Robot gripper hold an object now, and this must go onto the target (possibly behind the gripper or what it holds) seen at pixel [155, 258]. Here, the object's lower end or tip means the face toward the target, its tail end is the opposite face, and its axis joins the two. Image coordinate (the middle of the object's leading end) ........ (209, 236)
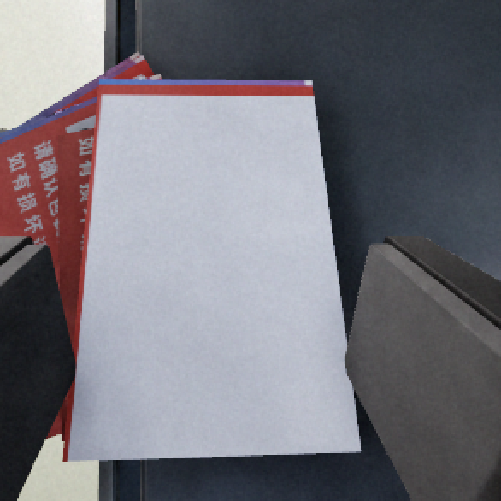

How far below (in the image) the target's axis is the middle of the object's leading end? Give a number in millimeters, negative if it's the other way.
-0.4

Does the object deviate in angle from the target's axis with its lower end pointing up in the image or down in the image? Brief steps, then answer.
Lower end at (209, 236)
10 mm back along its center line: (209, 211)
If it were straight, that would be at (201, 216)
The difference has a component of 5.0 px up in the image
At about 4.75 px/mm, that's 5.0 / 4.75 = 1.1 mm
Its tail end leans asin(1.1 / 10) = 6° that way, so its lower end points down in the image
Answer: down

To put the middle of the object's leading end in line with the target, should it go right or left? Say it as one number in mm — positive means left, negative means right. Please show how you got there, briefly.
Lower end at (209, 236), target at (155, 258)
Gap along the axis ≈ 11.9 mm
Pushed straight on, it lands at (217, 254)
Its miss has a component of 62.2 px right
Scale that way ≈ 3.82 px/mm
Offset = 62.2 / 3.82 = 16.3 mm
Answer: 16.3

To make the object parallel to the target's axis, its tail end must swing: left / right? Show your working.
Lower end at (209, 236)
10 mm back along its center line: (209, 211)
If it were straight, that would be at (201, 216)
The difference has a component of 8.4 px right
At about 5.04 px/mm, that's 8.4 / 5.04 = 1.7 mm
Its tail end leans asin(1.7 / 10) = 10° that way, so its lower end points left
Answer: left

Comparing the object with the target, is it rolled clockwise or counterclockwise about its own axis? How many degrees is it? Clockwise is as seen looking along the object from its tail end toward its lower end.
4° clockwise

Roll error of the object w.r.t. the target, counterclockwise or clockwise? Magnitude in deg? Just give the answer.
4° clockwise

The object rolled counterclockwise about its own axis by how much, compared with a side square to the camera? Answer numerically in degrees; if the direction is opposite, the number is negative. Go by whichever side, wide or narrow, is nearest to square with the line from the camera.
1
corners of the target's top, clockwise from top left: (55, 134), (240, 97), (284, 420), (59, 443)
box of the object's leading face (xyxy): [62, 79, 361, 461]
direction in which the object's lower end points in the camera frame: [-0.03, 0.31, 0.95]
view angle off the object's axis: 29°
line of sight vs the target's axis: 26°
